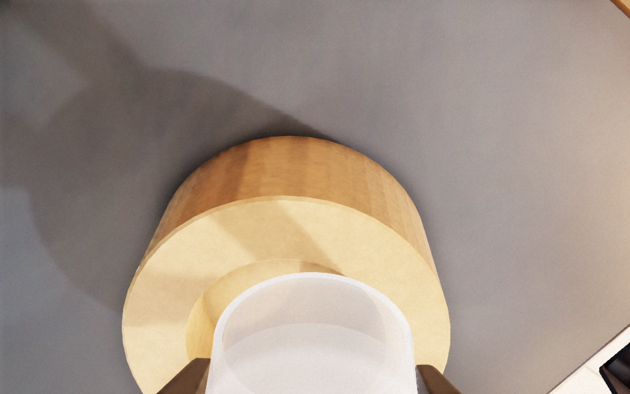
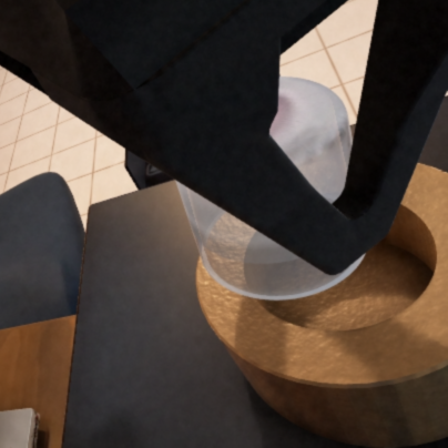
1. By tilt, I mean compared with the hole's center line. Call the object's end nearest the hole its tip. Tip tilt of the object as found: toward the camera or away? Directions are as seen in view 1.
As found, the tip is tilted 8° toward the camera.
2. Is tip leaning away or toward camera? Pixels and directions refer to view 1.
toward
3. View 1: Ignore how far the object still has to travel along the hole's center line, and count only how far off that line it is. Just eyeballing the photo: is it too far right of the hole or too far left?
It's too far right.
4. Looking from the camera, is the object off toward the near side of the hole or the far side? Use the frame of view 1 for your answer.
Near side
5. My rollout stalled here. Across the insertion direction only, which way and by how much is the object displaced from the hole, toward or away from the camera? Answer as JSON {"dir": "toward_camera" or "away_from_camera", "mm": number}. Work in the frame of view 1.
{"dir": "toward_camera", "mm": 7.4}
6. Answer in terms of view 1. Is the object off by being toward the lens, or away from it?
Toward the lens, 7.4 mm.
